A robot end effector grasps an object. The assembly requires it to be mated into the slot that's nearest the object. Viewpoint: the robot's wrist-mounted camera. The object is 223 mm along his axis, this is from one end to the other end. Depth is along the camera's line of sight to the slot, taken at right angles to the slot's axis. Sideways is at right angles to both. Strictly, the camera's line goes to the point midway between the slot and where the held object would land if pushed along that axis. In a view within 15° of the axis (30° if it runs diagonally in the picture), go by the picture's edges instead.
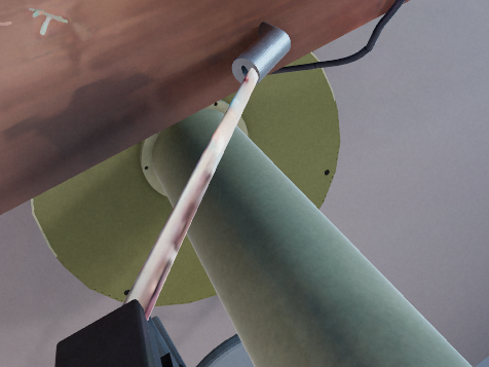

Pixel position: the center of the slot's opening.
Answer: x=245, y=72
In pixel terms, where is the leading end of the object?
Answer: x=254, y=73
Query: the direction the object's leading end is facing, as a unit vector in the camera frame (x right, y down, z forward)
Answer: [0.23, -0.48, 0.85]
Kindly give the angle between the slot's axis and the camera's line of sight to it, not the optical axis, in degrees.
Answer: 44.2°
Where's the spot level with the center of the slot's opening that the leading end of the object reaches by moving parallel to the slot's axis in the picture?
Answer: x=256, y=70
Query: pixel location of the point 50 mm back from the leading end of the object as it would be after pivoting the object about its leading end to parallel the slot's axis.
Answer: x=210, y=118
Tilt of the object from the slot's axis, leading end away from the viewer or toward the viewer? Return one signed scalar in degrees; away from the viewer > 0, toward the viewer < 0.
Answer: 16.0
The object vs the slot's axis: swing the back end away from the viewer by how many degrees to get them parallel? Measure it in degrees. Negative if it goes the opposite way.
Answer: 16.0
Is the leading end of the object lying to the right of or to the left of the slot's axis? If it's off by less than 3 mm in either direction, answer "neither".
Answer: Right
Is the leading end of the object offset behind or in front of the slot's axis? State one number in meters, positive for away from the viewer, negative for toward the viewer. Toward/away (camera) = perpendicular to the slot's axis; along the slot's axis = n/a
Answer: -0.0077
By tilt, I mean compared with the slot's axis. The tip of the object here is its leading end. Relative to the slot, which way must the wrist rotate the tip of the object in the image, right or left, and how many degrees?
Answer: Right, 8.7 degrees
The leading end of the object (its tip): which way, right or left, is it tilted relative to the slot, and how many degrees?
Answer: Left, 8.7°
